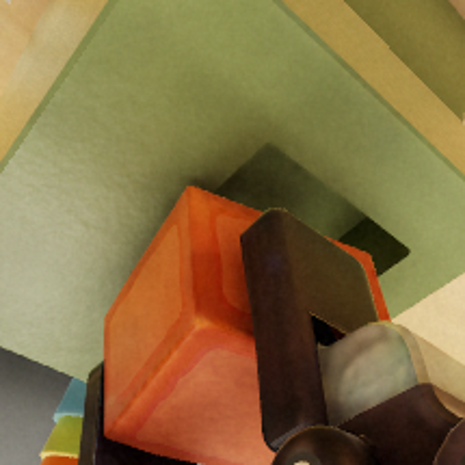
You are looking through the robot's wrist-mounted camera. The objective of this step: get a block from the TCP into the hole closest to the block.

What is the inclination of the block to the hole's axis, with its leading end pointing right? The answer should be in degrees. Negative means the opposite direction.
-1

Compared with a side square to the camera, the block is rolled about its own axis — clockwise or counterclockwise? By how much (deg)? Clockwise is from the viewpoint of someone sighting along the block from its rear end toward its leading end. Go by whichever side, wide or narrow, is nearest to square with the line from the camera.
Clockwise, 33°

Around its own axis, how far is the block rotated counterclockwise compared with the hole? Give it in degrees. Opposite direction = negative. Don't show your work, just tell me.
12

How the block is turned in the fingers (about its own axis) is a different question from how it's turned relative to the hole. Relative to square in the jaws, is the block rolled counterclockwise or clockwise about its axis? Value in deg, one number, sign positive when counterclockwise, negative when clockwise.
12

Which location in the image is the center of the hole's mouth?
(269, 263)

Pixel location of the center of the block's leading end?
(231, 285)

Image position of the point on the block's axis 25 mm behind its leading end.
(243, 398)

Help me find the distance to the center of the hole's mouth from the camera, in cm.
12.0 cm

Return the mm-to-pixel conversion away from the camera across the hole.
3.7

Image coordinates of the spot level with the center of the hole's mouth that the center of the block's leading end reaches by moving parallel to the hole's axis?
(230, 266)

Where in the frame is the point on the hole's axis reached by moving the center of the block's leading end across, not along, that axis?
(271, 282)

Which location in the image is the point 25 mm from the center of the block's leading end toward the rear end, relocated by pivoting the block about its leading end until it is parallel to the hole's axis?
(239, 394)

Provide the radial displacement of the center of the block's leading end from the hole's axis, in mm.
7.6 mm
